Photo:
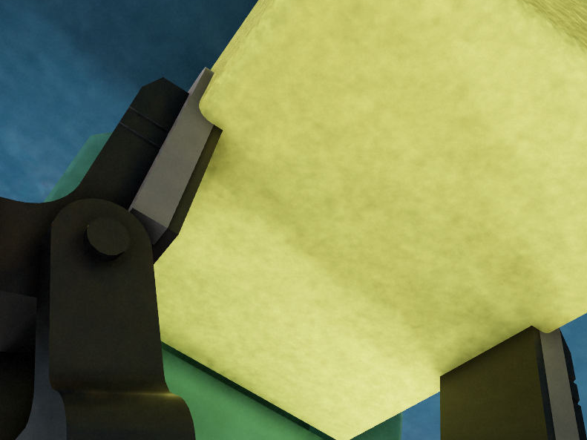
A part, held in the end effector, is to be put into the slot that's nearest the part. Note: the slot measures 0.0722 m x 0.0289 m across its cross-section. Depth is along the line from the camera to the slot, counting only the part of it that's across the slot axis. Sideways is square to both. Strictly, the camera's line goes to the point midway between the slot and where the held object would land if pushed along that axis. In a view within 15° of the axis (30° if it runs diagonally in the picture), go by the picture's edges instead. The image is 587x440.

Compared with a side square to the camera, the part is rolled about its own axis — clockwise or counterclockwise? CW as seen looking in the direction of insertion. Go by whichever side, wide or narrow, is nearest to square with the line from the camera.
counterclockwise
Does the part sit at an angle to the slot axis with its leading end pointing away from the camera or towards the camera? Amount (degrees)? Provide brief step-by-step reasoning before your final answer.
If it were straight, the part would be seen about 39° from end-on
It's seen about 39° from end-on
Its tail end leans 39 - 39 = 0°
Final answer: 0°
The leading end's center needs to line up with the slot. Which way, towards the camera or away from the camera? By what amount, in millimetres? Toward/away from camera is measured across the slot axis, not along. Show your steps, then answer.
Leading end at (225, 324), slot at (229, 322)
Gap along the axis ≈ 1.6 mm
Pushed straight in, it lands at (222, 327)
Its miss has a component of 8.1 px towards the camera
Scale that way ≈ 3.43 px/mm
Offset = 8.1 / 3.43 = 2.4 mm
Final answer: 2.4 mm away
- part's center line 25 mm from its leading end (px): (284, 271)
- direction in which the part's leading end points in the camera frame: [-0.49, 0.59, 0.64]
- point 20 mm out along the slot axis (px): (273, 282)
